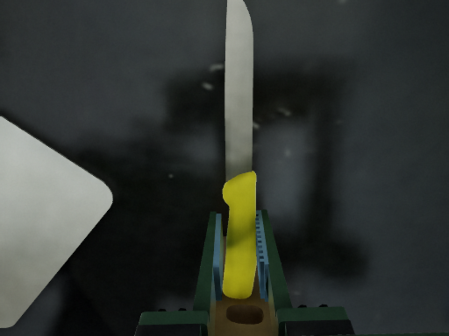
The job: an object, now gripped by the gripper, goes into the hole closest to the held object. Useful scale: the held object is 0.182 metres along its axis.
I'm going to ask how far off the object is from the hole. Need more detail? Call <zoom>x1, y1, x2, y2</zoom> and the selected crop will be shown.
<zoom>160, 166, 330, 336</zoom>
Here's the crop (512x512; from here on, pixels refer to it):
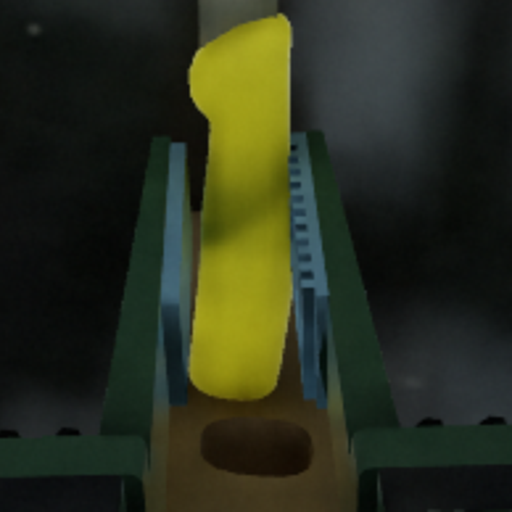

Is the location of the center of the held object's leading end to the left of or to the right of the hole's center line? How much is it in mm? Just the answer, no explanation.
left, 5 mm

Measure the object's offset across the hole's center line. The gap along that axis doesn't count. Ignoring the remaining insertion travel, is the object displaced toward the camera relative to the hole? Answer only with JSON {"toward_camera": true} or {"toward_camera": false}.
{"toward_camera": false}

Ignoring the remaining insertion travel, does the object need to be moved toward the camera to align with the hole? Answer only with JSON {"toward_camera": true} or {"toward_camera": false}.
{"toward_camera": true}

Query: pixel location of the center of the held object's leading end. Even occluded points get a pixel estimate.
[235, 391]

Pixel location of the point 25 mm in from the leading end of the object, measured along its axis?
[239, 306]

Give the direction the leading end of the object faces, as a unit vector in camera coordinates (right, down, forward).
[-0.01, 0.88, 0.47]

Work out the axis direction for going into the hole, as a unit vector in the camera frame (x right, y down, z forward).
[-0.01, 0.88, 0.48]

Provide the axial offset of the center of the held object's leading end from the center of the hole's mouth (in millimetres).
1 mm

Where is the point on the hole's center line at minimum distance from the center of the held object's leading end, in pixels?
[256, 443]

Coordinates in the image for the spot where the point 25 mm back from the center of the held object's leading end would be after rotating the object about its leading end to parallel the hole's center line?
[239, 307]

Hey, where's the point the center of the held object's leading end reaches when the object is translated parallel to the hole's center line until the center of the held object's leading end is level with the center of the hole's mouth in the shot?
[235, 394]

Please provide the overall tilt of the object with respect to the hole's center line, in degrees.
0°
